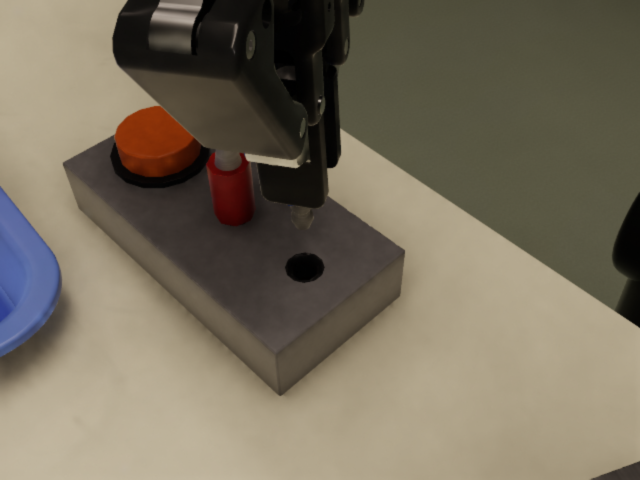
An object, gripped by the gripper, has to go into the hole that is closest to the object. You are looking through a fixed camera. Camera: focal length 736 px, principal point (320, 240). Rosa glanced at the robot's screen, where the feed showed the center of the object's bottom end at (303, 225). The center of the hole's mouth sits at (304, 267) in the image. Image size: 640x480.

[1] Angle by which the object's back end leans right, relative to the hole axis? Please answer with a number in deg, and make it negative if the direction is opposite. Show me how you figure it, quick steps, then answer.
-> Lower end at (303, 225)
50 mm back along its center line: (292, 116)
If it were straight, that would be at (298, 117)
The difference has a component of 5.6 px left
At about 3.17 px/mm, that's 5.6 / 3.17 = 1.8 mm
Its back end leans asin(1.8 / 50) = 2° that way, so its lower end points right
=> -2

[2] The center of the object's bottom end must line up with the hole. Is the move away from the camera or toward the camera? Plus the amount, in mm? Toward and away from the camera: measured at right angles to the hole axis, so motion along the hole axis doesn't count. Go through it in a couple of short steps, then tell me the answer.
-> Lower end at (303, 225), hole at (304, 267)
Gap along the axis ≈ 23.7 mm
Pushed straight in, it lands at (304, 267)
Its miss has a component of 0.2 px toward the camera
Scale that way ≈ 1.97 px/mm
Offset = 0.2 / 1.97 = 0.1 mm
=> Away, 0.1 mm

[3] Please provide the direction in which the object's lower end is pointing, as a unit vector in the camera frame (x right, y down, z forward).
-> [0.05, 0.67, 0.74]

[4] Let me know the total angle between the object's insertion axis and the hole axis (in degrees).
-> 2°
